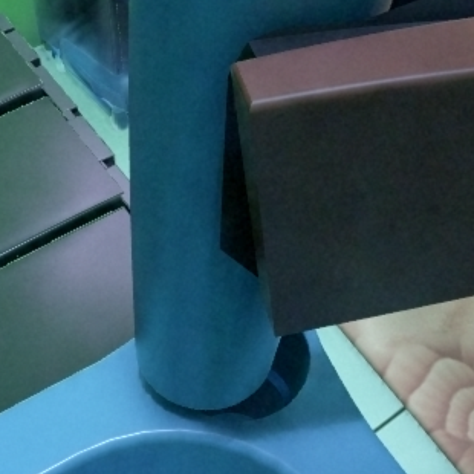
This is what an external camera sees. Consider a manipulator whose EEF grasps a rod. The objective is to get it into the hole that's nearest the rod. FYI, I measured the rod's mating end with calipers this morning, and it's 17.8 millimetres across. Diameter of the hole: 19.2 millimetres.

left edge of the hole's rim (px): [164, 351]
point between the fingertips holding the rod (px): [221, 93]
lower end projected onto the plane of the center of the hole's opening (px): [203, 363]
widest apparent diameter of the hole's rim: 146 px
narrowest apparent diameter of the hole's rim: 125 px

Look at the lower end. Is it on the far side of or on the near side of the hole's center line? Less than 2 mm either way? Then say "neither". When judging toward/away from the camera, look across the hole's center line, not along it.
neither

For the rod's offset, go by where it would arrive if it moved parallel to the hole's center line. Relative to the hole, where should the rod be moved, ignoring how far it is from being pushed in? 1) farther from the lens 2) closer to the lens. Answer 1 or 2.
1

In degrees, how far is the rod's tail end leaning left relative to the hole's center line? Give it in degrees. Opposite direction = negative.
-4

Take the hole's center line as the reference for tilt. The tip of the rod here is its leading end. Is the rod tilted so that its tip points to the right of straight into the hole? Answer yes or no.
no
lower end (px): [203, 353]

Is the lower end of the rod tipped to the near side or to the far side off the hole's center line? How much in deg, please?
near side, 1°
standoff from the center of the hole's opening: 2.7 mm
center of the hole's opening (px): [237, 354]
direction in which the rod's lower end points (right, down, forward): [-0.16, 0.54, 0.83]
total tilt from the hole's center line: 4°
